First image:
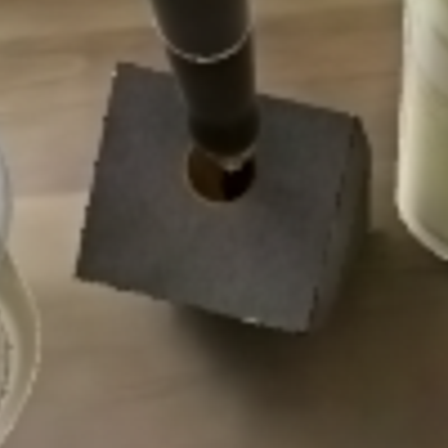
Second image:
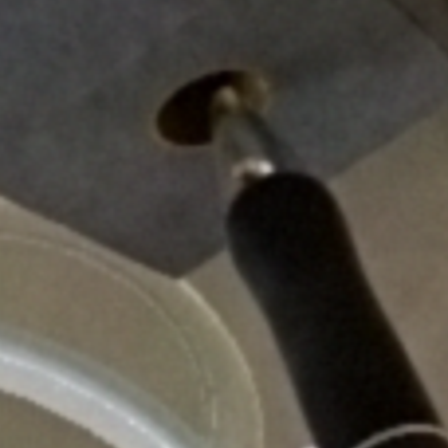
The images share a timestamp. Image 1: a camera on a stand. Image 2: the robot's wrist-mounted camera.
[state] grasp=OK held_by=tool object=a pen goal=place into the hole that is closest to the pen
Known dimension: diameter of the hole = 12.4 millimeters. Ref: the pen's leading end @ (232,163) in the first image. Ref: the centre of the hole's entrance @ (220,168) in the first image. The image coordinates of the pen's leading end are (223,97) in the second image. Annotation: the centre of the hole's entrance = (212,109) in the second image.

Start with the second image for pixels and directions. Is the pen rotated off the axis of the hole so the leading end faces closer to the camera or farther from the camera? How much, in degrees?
Farther, 15 degrees
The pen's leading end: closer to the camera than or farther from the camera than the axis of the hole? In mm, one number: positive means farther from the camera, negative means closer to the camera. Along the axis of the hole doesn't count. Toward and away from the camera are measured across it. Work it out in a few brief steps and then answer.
The second image: leading end at (223,97), hole at (212,109)
The first image: leading end at (232,163), hole at (220,168)
Let g be the gap along the axis, d the offset away from the second image's camera, and s the offset to the right in the second image
s ≈ 1.6 mm
In the second image it looks -0.7 mm out along the axis: 0.83 g + 0.55 d = -0.7
In the first image it looks -1.7 mm across the axis (down is positive): 0.99 d + 0.11 s = -1.7
Solving: g = 0.4 mm, d = -1.9 mm
Answer: -1.9
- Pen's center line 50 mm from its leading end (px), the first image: (205,24)
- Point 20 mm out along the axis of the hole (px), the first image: (189,152)
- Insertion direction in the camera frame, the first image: [0.09, -0.09, 0.99]
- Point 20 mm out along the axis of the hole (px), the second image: (276,263)
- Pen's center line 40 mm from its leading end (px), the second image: (348,368)
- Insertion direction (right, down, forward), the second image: [-0.36, -0.84, 0.40]
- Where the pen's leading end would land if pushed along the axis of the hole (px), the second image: (222,94)
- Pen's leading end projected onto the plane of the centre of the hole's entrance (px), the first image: (233,164)
